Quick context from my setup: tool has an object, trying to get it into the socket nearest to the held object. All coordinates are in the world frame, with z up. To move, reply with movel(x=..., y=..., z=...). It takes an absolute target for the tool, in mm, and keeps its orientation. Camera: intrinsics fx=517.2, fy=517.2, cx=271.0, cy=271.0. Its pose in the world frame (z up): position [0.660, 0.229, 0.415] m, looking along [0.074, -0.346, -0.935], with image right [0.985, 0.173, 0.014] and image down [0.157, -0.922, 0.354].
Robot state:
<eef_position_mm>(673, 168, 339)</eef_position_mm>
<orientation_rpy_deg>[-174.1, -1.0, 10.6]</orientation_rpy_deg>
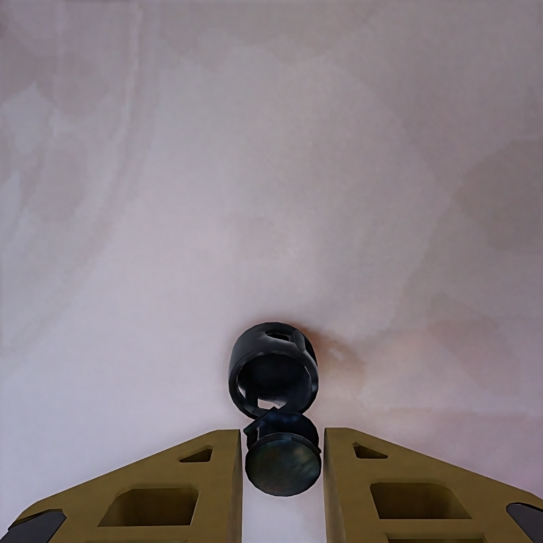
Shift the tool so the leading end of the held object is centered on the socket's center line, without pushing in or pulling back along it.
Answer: movel(x=670, y=178, z=339)
